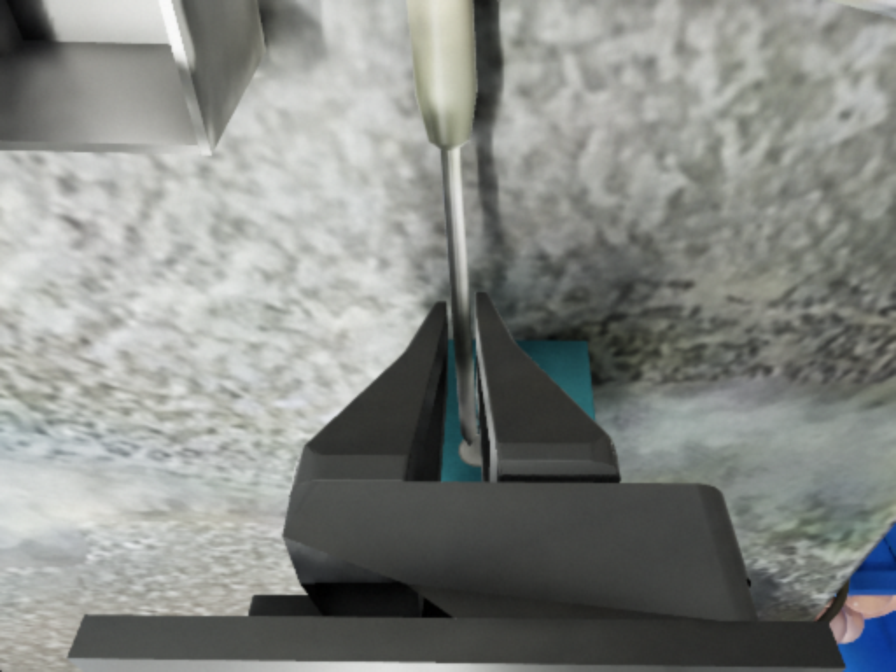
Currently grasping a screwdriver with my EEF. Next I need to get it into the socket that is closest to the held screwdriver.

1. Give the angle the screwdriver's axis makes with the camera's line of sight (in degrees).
50.6°
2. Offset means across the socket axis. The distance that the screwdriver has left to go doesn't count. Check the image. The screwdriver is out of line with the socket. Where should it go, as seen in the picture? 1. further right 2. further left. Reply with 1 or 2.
1
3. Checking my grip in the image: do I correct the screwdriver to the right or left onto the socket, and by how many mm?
Right, 2.3 mm
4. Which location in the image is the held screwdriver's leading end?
(470, 445)
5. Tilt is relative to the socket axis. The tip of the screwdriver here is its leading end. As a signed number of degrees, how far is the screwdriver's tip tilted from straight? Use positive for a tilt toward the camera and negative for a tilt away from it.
+15.0°
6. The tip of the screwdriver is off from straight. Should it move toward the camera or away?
away
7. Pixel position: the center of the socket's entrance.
(478, 449)
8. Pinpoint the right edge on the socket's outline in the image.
(495, 448)
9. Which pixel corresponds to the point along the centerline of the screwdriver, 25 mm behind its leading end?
(465, 376)
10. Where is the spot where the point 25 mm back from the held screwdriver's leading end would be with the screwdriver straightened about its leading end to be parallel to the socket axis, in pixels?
(466, 391)
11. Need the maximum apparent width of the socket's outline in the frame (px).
35 px
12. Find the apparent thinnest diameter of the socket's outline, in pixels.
29 px
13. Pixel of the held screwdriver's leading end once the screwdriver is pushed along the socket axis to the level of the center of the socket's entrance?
(470, 449)
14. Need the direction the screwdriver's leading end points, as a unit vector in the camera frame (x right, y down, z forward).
[0.07, 0.87, 0.50]
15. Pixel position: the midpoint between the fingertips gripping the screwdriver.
(461, 313)
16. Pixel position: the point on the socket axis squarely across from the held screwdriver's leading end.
(477, 445)
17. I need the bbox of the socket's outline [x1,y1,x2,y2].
[460, 435, 495, 464]
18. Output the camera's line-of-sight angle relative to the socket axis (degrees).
35.1°
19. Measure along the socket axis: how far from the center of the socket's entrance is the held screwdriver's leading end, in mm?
2.1 mm
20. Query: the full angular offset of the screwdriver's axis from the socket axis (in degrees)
15.0°
